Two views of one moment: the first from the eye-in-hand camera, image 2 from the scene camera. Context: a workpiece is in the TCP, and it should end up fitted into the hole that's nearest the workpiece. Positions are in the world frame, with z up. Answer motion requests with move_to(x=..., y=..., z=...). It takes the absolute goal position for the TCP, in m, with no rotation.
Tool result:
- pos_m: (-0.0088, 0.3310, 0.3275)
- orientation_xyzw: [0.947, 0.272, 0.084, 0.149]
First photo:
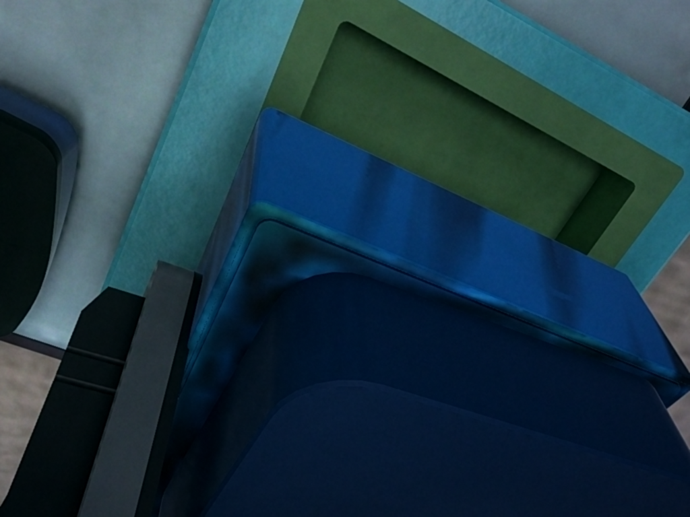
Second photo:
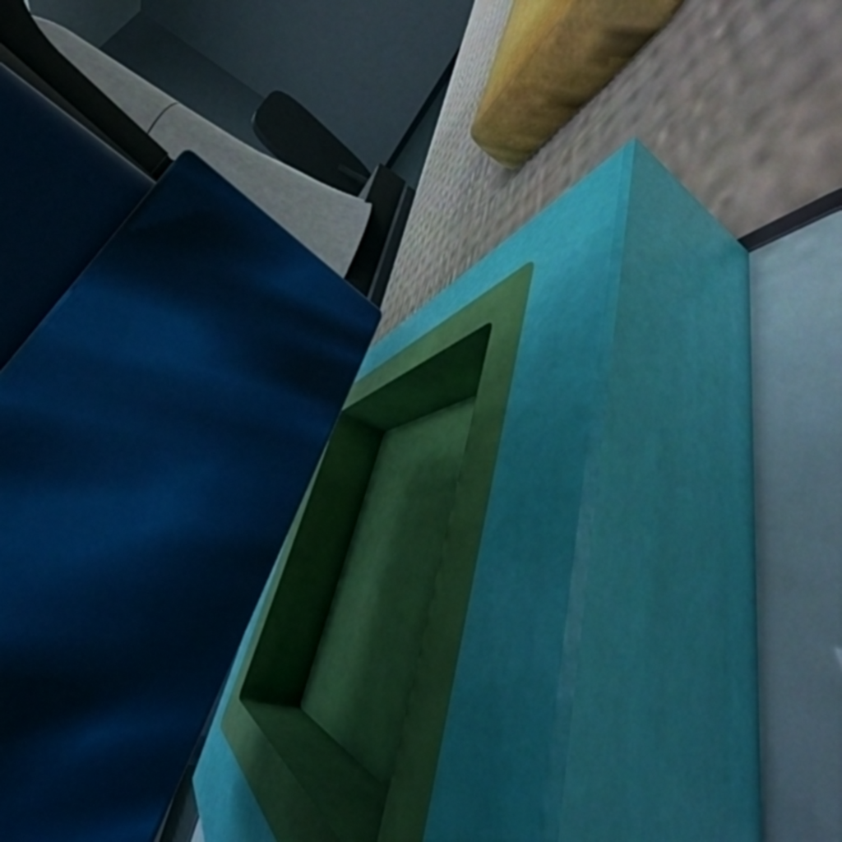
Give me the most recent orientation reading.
[0.947, 0.272, 0.084, 0.149]
